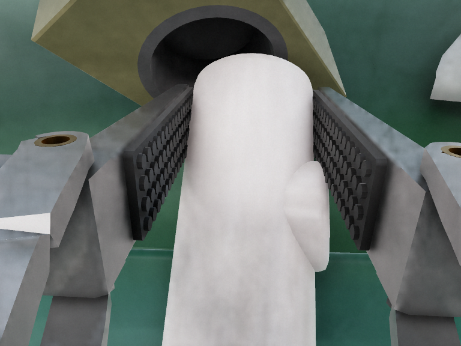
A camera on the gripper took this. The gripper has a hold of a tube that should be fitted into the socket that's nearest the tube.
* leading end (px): x=252, y=87
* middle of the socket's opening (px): x=214, y=71
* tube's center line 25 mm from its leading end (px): x=249, y=146
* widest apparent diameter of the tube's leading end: 113 px
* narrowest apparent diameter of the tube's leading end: 66 px
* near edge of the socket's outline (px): x=202, y=18
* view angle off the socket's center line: 46°
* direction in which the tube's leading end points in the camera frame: [0.07, -0.94, 0.33]
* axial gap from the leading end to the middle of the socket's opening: 4.4 mm
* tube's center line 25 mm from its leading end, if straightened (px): x=262, y=142
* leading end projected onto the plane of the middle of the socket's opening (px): x=251, y=79

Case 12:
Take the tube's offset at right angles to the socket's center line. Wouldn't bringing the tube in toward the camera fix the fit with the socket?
Yes

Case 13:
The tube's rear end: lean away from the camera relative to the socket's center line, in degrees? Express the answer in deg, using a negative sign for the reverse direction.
7

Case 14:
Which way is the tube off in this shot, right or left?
It's off to the right.

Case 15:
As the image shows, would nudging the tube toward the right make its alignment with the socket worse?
Yes

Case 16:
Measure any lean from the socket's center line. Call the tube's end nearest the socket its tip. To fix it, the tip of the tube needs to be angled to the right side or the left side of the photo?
It needs to be angled to the left side.

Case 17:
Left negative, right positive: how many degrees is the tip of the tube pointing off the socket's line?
11°
